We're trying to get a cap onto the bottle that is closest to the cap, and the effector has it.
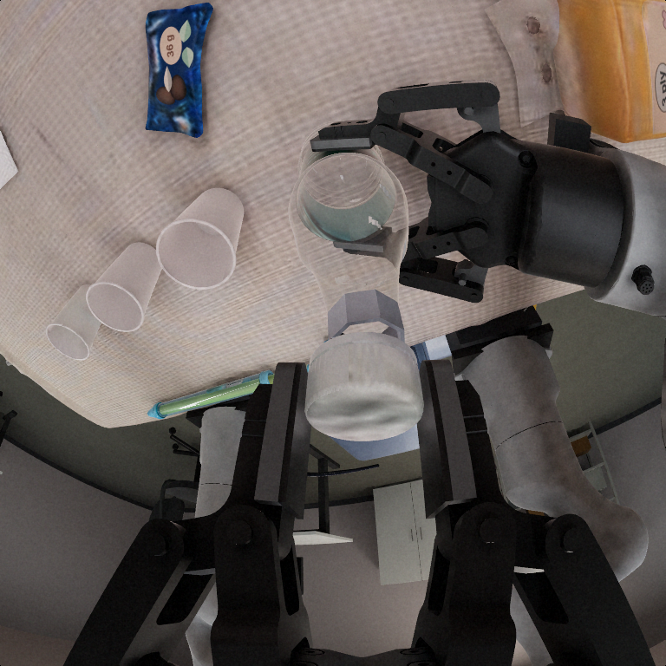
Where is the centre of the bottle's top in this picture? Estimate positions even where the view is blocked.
[368, 346]
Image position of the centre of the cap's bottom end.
[363, 367]
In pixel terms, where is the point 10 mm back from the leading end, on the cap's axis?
[364, 397]
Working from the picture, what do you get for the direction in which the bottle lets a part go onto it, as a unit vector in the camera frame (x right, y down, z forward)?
[-0.03, -0.74, 0.67]
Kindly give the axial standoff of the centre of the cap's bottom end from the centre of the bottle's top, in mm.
12 mm
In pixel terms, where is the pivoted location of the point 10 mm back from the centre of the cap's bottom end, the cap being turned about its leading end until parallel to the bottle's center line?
[366, 397]
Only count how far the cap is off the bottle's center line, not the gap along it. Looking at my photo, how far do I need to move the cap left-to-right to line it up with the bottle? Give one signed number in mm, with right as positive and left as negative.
+2 mm
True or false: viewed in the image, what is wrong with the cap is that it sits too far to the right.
False
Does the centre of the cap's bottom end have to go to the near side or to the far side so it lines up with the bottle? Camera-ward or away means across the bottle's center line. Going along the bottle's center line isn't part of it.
Far side
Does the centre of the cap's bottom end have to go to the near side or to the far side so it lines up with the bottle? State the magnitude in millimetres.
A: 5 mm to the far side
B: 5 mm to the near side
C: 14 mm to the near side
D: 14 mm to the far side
A
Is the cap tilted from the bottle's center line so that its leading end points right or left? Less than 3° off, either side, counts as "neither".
Right
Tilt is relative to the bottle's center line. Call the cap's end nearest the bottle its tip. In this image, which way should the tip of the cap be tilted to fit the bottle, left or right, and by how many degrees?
Left, 4 degrees
